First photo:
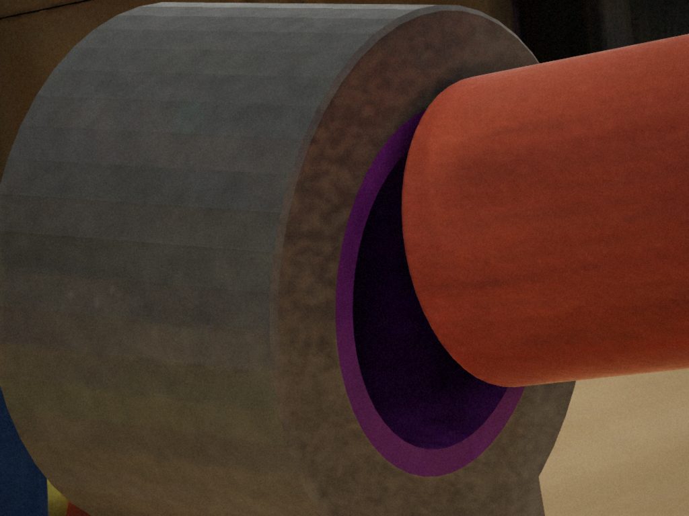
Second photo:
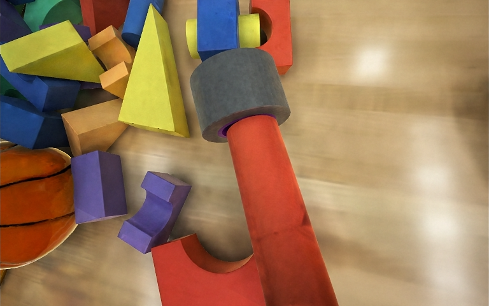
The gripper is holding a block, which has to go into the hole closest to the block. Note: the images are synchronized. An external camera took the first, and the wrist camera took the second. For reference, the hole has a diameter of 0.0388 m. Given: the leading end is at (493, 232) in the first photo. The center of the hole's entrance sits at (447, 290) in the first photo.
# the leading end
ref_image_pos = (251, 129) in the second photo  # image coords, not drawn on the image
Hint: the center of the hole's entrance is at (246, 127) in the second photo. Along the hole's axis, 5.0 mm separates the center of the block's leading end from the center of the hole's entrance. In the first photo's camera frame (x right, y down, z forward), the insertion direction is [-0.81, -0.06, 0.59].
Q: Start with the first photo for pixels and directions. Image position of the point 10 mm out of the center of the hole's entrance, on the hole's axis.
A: (518, 296)
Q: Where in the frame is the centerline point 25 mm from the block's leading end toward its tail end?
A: (674, 204)
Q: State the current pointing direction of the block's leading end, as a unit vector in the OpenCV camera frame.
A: [-0.78, 0.12, 0.61]
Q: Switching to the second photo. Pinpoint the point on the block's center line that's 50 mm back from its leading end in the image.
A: (270, 196)
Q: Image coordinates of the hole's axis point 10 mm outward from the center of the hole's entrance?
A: (250, 139)
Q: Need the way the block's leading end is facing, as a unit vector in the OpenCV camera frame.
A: [-0.23, -0.90, 0.38]
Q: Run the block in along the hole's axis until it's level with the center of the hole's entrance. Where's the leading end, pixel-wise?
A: (250, 123)
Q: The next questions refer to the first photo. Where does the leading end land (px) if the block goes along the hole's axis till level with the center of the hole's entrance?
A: (459, 229)
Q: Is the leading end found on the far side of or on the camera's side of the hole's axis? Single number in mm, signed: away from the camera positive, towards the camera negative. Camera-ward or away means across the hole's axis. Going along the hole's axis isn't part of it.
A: 1.5
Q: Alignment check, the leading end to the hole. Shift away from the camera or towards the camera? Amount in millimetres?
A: towards, 1.5 mm
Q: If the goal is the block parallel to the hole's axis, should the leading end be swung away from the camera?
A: no
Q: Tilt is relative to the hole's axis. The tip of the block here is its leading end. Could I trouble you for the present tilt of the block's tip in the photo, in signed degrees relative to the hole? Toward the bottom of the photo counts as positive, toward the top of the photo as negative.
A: +10°
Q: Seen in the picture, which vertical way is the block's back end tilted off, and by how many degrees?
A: Up, 10°
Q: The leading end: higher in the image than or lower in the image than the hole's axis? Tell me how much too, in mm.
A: higher, 7.3 mm
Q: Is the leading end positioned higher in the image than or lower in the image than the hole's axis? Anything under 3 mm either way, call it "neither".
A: higher
